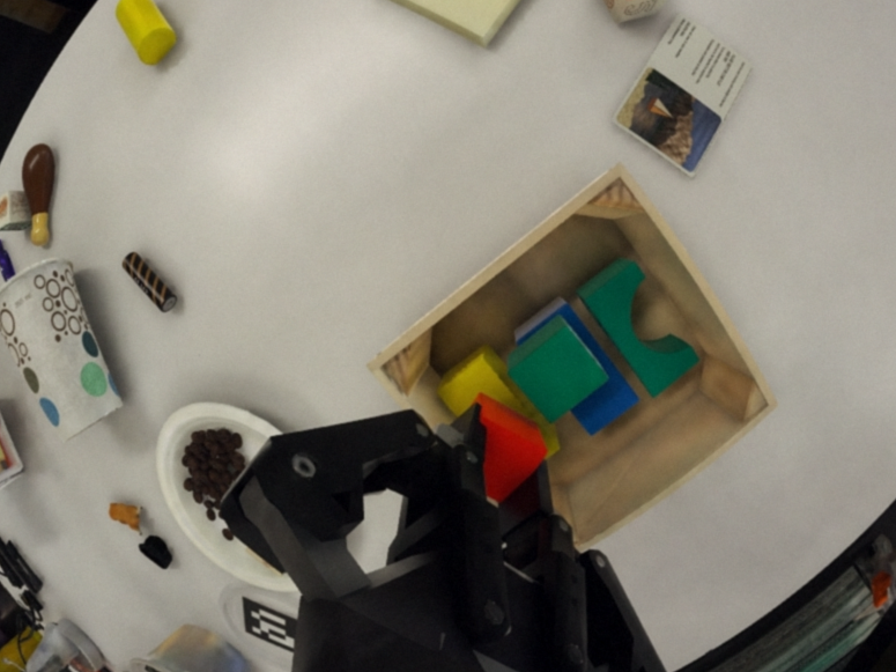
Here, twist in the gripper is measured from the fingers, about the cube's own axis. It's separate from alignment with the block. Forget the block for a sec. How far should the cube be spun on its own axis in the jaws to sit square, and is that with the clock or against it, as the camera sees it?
11.9 degrees with the clock

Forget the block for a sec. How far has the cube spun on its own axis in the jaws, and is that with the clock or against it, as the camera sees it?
11.9 degrees against the clock

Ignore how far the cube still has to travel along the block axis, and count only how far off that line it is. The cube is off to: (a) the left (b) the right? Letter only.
a

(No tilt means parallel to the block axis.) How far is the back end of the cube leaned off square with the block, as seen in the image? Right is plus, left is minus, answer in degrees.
5.9°

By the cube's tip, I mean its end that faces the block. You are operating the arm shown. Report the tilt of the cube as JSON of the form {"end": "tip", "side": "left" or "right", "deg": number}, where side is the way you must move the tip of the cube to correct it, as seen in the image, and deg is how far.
{"end": "tip", "side": "right", "deg": 5.9}

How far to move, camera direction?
2.5 mm away from the camera.

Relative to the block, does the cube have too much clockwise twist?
No.

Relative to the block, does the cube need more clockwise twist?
Yes.

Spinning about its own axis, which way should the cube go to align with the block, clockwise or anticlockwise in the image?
It should go clockwise.
